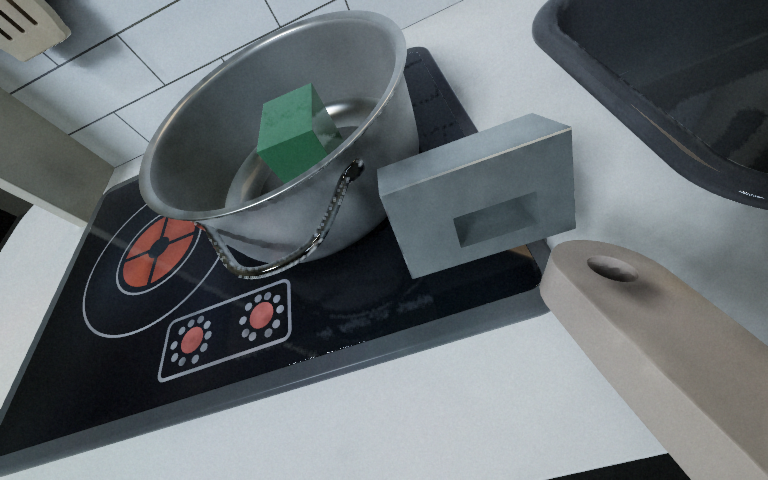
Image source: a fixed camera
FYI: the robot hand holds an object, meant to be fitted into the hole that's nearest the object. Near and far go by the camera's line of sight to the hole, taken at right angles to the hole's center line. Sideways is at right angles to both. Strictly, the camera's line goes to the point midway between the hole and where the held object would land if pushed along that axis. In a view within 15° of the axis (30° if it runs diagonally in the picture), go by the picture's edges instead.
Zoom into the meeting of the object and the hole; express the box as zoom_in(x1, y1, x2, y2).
zoom_in(338, 50, 768, 480)
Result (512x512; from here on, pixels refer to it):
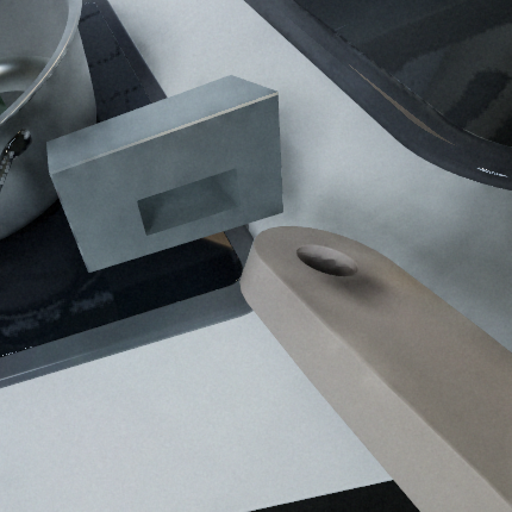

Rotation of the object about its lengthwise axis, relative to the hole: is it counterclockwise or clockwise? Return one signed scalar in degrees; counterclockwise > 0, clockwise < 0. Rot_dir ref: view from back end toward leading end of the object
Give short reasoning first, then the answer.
Across its leading end, its midline runs from [272, 263] to [287, 225]
Matched to the hole, that would run from [280, 262] to [278, 226]
So it's rolled about 21° clockwise
Answer: -21

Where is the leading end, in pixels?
[279, 245]

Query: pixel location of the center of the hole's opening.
[189, 203]

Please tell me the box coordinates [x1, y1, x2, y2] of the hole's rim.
[136, 167, 240, 236]

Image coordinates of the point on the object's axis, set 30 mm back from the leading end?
[446, 408]

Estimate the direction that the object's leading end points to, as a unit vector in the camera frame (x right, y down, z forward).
[-0.06, -0.51, 0.86]

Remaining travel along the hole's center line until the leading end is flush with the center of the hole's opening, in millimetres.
17.3 mm

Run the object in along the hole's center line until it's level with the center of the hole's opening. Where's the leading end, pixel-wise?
[233, 199]
